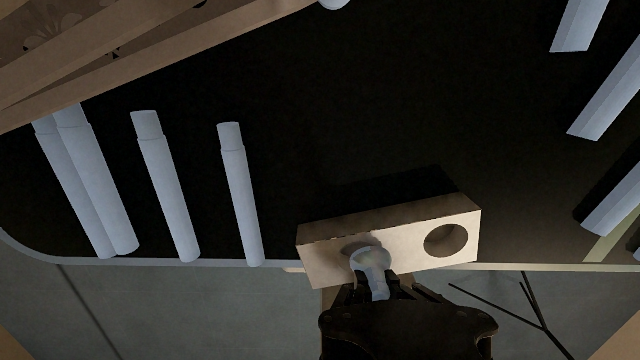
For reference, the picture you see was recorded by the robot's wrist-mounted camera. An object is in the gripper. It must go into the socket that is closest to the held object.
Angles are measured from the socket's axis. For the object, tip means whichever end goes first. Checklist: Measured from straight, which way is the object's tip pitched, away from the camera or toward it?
The tip is pitched 8° toward the camera.

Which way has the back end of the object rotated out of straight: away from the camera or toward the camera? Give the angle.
Away from the camera, 8°

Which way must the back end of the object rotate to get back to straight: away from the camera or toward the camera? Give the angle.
Toward the camera, 8°

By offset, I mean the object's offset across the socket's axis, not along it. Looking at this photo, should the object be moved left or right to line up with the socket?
It should be moved left.

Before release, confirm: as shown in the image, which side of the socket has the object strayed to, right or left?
Right
